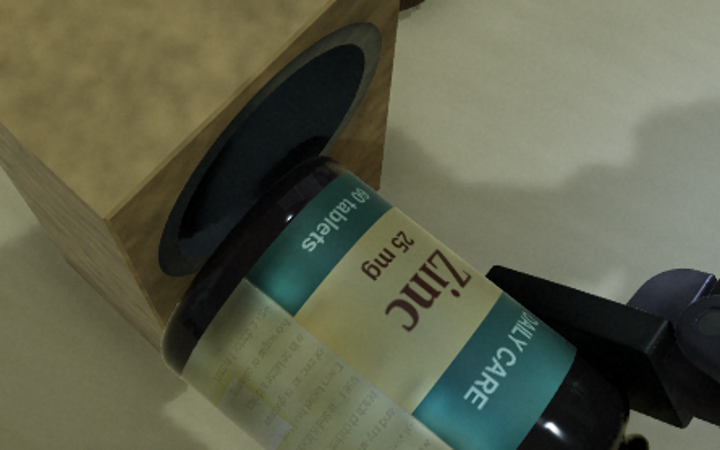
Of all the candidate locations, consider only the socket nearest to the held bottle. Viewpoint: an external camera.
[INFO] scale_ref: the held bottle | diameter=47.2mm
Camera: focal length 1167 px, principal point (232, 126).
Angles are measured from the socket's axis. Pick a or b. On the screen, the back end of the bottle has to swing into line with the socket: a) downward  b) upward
a
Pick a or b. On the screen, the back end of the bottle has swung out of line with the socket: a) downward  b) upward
b
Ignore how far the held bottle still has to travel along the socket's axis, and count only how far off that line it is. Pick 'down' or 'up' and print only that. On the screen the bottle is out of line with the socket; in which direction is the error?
down
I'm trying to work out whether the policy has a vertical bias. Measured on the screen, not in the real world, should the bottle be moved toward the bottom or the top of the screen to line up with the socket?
Top
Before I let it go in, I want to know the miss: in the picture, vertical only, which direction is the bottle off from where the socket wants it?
Down
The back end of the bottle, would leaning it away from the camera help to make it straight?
No
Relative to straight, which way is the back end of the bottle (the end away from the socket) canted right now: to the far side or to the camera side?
Far side
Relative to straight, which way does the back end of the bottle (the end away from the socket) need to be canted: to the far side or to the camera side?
Camera side
